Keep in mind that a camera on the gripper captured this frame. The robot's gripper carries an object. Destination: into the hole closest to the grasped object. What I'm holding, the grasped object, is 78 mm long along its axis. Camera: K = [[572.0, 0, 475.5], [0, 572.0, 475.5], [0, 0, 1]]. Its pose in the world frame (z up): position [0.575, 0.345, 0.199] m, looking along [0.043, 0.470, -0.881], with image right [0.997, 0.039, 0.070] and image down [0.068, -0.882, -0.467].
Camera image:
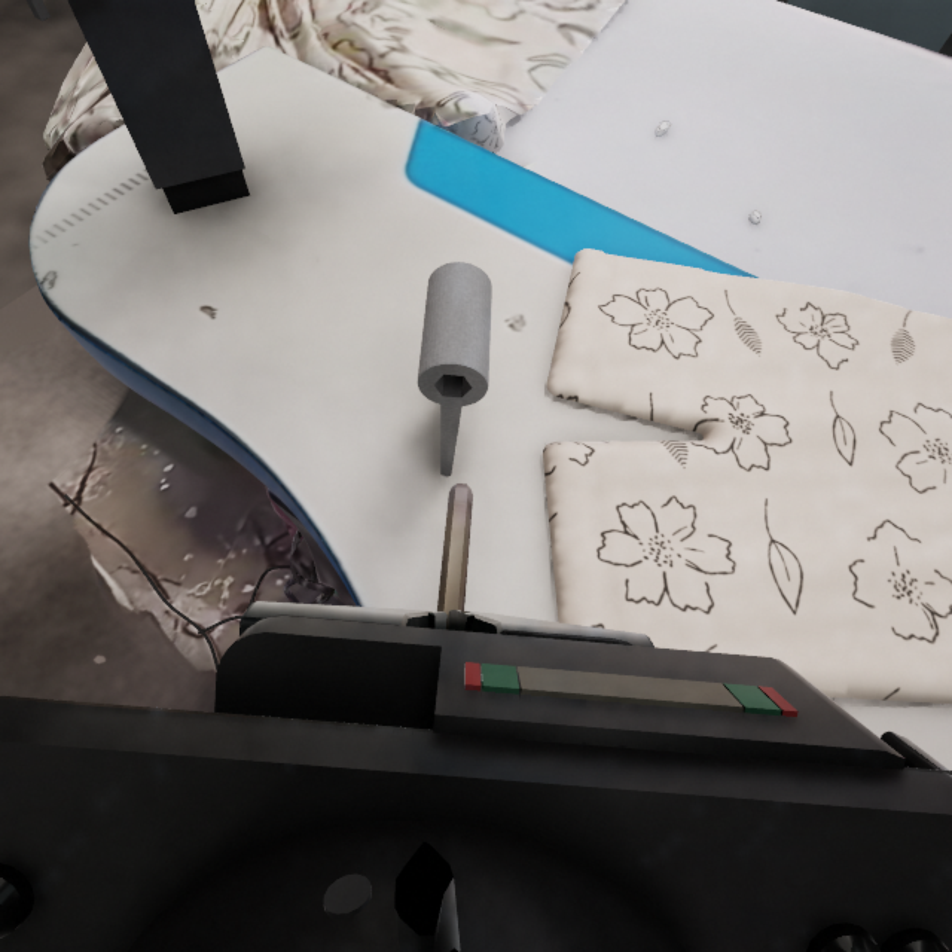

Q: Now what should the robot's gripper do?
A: Shift the object 4.4 mm left and 2.3 mm closer to the camera. Then guide it straight in.
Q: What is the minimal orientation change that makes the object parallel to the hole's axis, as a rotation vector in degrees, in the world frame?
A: [1, 0, 2]
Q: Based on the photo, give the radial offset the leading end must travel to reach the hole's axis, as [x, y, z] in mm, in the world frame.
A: [-4.4, 0.0, 2.3]
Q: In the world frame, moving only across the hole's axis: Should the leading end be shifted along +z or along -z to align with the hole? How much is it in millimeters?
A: +z, 2.3 mm
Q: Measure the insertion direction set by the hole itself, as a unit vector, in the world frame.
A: [0.00, 1.00, 0.00]
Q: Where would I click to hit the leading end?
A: (461, 487)
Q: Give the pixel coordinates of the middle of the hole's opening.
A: (452, 386)
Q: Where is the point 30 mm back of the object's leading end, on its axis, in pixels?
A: (452, 591)
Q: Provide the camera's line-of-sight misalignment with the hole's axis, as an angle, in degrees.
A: 53 degrees
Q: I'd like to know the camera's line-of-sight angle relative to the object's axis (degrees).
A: 62 degrees
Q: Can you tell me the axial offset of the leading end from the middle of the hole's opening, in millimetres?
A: 32.7 mm
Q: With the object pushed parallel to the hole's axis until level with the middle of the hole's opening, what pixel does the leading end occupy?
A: (467, 392)
